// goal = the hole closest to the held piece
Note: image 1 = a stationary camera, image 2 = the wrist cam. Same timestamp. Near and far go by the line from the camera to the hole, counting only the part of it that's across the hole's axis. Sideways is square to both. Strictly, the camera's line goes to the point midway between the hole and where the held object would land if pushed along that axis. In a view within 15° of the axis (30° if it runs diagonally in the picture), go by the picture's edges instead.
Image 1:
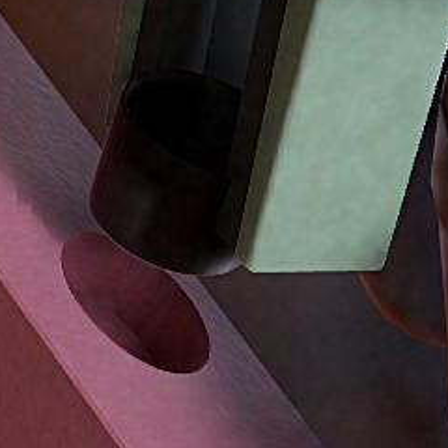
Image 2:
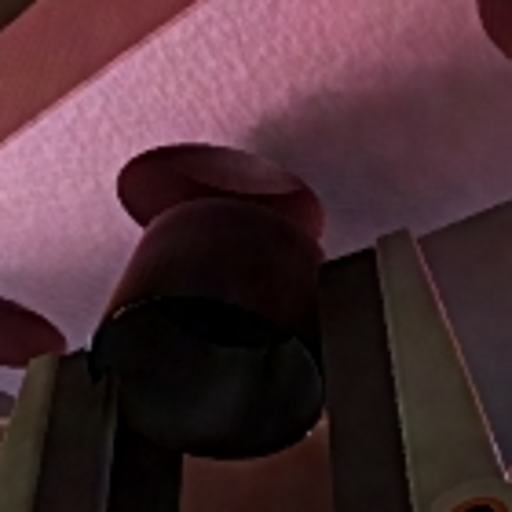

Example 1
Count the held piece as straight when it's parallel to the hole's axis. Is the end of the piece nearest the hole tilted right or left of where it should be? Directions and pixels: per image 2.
right
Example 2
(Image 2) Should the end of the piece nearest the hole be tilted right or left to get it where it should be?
left
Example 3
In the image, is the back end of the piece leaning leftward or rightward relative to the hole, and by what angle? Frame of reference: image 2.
Leftward, 2°
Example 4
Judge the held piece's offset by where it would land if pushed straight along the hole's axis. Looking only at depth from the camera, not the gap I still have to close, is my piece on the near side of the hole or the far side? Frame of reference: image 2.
It's on the near side.
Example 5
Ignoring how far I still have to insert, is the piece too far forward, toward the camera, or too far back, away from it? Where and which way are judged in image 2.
It's too far forward.
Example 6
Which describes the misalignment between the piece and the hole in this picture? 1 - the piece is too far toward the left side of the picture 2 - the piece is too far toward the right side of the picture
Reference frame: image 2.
2
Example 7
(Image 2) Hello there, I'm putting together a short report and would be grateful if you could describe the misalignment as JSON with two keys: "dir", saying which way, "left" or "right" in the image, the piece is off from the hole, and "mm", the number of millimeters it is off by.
{"dir": "right", "mm": 3.8}
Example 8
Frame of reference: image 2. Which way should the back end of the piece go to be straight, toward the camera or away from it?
Away from the camera, by 16°.
